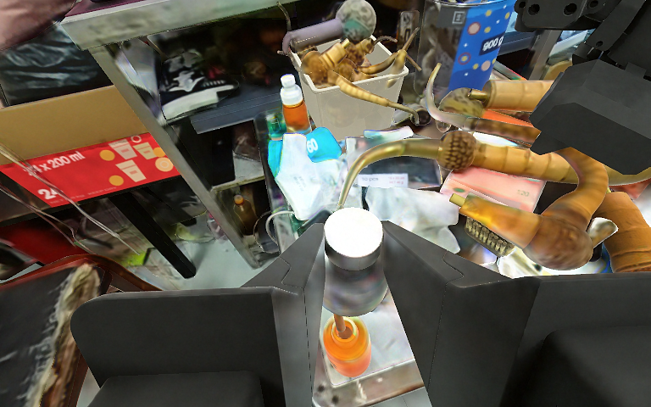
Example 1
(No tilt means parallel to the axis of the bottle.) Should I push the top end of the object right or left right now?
Left

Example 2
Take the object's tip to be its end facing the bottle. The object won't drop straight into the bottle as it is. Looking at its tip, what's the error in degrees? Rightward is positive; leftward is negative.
-6°

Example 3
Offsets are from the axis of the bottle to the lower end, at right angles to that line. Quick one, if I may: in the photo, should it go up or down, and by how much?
Up, 6.8 mm
